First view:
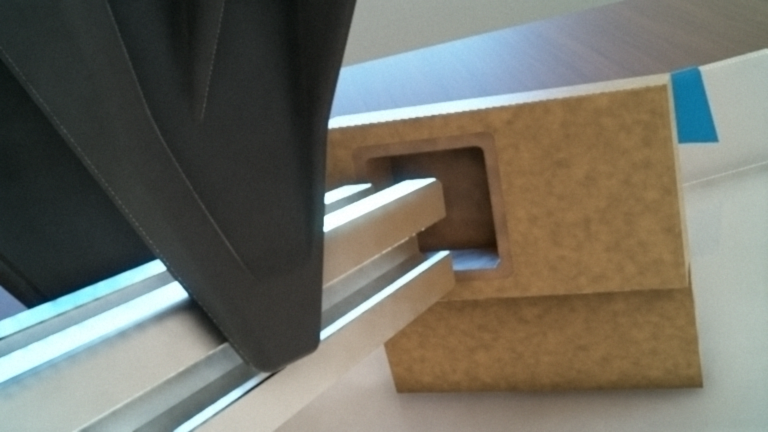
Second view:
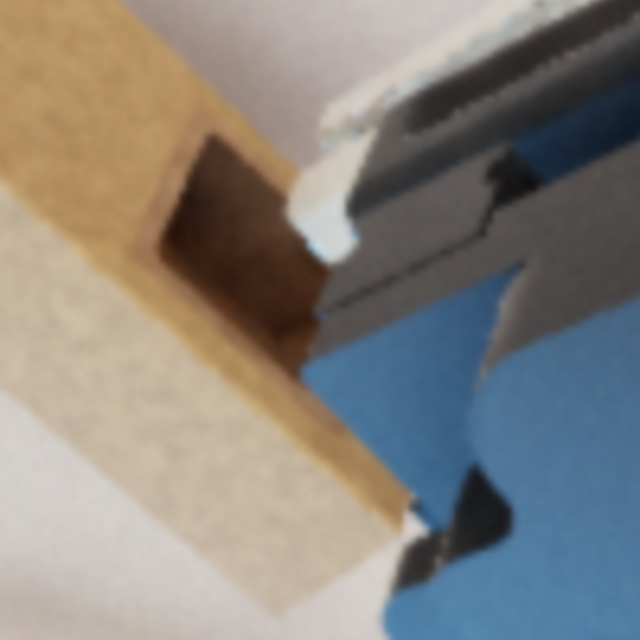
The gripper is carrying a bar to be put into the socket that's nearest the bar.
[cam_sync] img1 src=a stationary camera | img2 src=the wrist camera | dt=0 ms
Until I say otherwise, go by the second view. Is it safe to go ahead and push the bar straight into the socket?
No. Tilt the bar's rear end 6° up in the image, pivoting on its leading end. Shift the bar 3.1 mm up in the image and 3.0 mm closer to the camera. Then slide it straight in.
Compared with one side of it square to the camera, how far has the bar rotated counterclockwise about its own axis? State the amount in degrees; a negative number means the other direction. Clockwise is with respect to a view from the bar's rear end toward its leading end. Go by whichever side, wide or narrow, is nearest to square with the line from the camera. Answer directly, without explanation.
23
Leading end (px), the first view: [397, 237]
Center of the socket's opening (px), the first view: [431, 212]
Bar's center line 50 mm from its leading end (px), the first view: [246, 322]
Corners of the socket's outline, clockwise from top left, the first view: [364, 158], [482, 144], [500, 267], [384, 274]
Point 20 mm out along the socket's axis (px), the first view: [399, 241]
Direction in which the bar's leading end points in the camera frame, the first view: [0.41, -0.20, 0.89]
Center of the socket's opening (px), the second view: [269, 265]
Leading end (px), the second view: [372, 228]
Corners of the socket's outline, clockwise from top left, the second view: [210, 126], [370, 276], [331, 414], [152, 253]
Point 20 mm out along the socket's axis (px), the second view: [415, 155]
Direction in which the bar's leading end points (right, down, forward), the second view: [-0.78, 0.45, 0.44]
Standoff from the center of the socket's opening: 10.0 mm
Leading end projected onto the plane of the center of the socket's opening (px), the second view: [300, 281]
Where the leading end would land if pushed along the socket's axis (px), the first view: [413, 222]
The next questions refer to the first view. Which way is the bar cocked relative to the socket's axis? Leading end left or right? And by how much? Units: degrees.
Right, 6°
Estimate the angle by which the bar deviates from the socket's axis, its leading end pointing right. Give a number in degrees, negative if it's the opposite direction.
6
